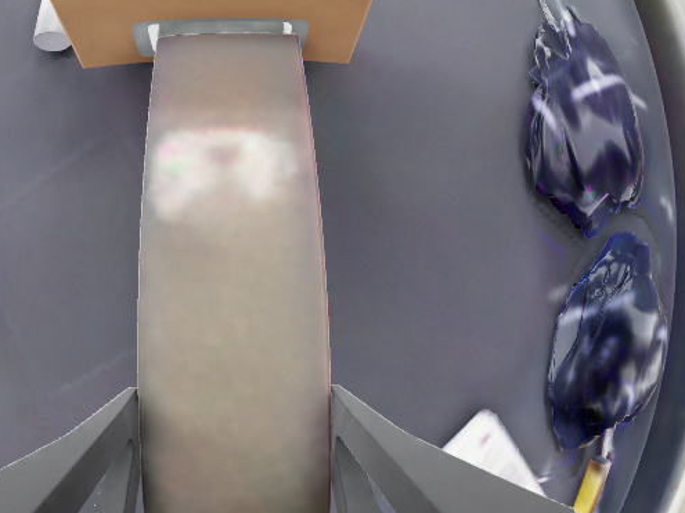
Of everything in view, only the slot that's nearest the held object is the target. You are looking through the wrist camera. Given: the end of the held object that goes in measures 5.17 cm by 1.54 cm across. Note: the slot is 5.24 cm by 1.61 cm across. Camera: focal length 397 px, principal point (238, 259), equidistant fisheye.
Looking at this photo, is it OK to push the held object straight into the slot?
No. Move the held object 3 mm left and 2 mm towards the camera. Then guide it straight in.

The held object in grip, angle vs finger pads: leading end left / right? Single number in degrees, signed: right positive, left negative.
0
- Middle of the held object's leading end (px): (228, 44)
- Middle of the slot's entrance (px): (219, 36)
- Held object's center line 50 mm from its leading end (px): (229, 158)
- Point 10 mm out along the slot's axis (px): (219, 55)
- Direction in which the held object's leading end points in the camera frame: [-0.02, -0.97, 0.23]
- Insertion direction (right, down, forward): [-0.01, -0.98, 0.21]
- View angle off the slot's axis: 45°
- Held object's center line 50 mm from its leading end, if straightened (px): (227, 160)
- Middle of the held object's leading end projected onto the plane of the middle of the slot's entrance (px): (228, 39)
